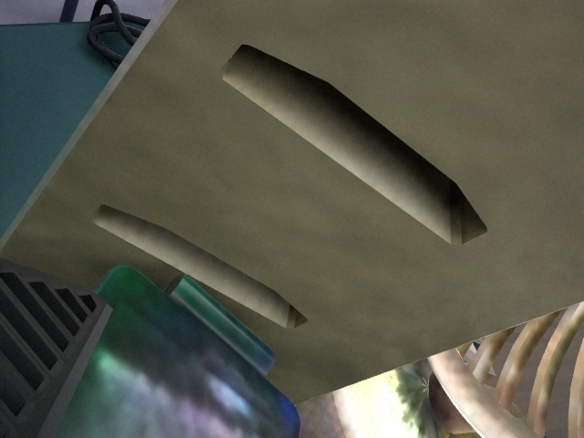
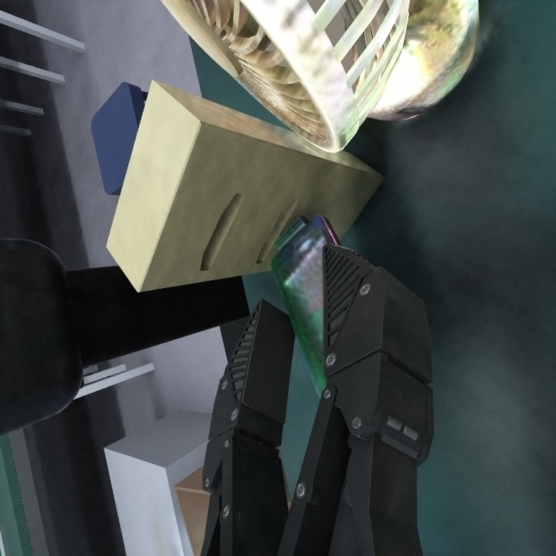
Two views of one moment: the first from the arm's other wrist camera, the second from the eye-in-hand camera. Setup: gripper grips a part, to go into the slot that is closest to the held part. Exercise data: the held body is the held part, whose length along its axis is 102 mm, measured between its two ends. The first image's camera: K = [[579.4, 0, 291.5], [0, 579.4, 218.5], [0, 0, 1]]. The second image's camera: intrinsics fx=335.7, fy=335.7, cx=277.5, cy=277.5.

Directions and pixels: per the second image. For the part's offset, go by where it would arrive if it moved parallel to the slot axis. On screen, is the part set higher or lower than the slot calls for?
higher

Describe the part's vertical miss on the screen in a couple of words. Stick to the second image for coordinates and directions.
Too far up

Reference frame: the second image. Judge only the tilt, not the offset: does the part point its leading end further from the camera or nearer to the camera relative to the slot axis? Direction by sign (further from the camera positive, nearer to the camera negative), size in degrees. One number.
12

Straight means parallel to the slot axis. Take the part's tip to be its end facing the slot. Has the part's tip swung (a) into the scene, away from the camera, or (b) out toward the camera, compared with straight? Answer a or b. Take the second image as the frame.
a

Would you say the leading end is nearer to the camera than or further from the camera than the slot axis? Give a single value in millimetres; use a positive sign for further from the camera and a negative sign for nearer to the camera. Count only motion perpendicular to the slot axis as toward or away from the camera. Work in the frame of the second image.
0.5

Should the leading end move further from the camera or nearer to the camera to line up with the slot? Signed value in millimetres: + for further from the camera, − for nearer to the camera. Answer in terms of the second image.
-0.5
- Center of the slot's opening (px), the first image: (209, 270)
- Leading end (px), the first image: (221, 316)
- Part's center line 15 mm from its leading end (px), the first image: (203, 364)
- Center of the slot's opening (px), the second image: (275, 233)
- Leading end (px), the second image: (290, 229)
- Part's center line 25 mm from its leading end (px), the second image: (303, 259)
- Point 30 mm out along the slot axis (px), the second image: (306, 262)
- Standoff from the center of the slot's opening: 6.0 mm
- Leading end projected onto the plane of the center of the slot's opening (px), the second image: (284, 224)
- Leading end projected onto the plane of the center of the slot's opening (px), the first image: (228, 293)
